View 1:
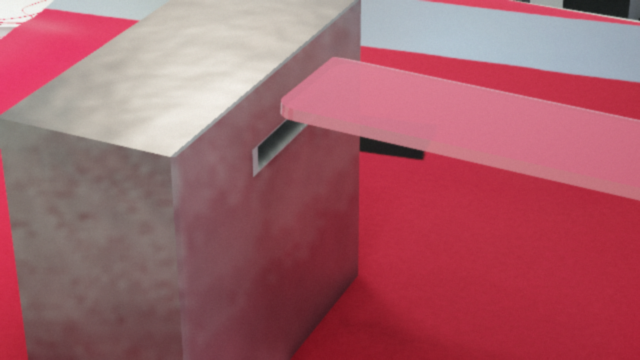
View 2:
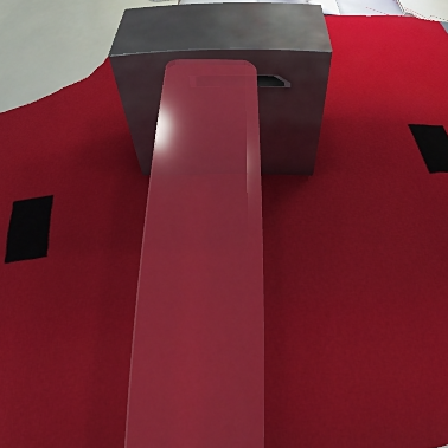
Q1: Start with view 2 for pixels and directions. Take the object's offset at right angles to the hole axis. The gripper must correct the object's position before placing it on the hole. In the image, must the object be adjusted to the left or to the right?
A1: To the right
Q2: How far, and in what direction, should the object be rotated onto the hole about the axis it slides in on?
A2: 3 degrees counterclockwise
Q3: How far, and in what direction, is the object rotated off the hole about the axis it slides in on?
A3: 3 degrees clockwise
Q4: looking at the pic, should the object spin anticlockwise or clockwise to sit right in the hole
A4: anticlockwise
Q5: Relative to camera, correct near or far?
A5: Far
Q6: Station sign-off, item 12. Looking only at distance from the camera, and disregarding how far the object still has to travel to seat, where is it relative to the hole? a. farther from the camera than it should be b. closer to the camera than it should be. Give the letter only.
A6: b
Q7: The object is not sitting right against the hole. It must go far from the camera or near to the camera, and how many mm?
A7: Far from the camera, by 16 mm.
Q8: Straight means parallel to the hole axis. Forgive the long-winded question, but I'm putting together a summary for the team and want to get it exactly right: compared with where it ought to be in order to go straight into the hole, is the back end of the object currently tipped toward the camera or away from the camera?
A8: Away
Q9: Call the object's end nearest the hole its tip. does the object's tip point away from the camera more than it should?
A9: no
